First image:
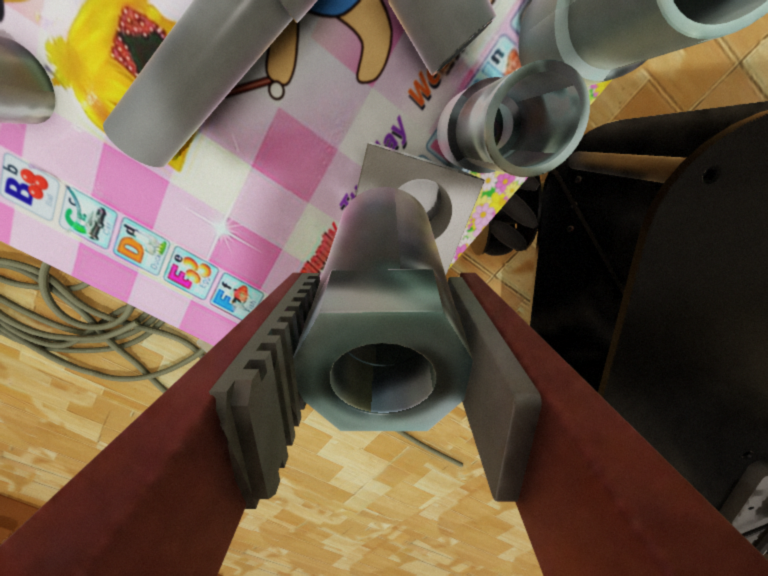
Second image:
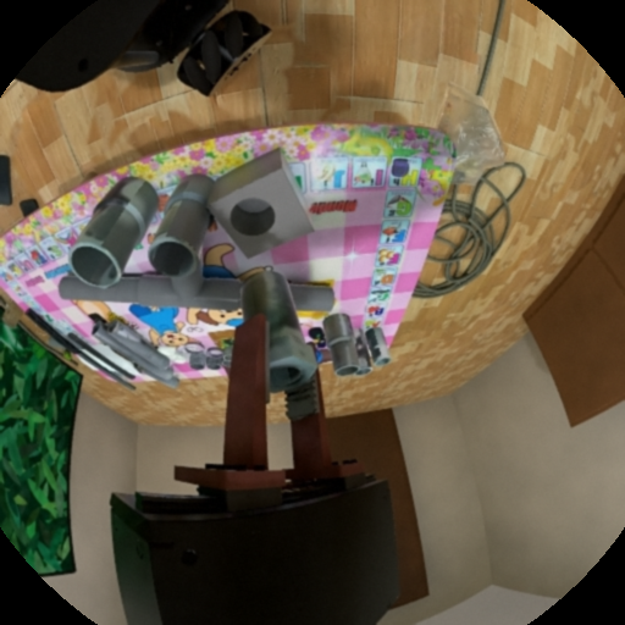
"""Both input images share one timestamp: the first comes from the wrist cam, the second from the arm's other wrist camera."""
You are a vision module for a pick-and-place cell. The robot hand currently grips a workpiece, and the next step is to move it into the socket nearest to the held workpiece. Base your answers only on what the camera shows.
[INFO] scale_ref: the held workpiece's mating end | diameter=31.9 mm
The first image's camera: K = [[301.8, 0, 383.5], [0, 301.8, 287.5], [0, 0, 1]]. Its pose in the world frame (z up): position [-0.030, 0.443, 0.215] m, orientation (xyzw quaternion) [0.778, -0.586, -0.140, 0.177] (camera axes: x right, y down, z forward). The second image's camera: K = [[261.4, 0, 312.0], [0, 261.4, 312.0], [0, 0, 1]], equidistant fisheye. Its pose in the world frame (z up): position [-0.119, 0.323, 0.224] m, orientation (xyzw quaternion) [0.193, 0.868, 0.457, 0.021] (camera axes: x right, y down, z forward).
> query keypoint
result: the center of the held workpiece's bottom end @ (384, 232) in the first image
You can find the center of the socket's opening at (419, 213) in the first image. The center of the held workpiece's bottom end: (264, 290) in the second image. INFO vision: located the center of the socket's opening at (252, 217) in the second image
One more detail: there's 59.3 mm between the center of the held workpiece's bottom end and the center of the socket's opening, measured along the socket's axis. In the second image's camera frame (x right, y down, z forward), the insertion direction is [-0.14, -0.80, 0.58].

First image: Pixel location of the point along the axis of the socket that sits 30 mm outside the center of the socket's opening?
(426, 227)
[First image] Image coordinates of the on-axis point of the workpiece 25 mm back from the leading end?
(384, 269)
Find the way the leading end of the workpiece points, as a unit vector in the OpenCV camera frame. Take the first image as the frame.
[0.01, -0.57, 0.82]
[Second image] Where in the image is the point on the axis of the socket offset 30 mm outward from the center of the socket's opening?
(251, 241)
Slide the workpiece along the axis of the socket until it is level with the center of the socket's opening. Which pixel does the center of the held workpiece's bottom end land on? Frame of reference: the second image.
(263, 235)
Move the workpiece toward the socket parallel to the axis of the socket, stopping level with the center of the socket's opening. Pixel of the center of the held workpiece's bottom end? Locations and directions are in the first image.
(385, 201)
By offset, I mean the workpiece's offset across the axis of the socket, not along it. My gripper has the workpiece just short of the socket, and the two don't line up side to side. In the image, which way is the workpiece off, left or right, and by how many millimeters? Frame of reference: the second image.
Right, 9 mm
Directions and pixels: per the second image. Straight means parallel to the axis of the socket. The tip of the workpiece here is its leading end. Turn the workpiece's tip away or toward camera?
toward
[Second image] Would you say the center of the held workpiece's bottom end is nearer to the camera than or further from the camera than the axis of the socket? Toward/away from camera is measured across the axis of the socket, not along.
Further
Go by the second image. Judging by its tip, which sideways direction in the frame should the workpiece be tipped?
Right
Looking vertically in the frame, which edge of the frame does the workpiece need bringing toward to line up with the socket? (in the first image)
The bottom edge
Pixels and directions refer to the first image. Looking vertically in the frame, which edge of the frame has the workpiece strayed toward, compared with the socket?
The top edge
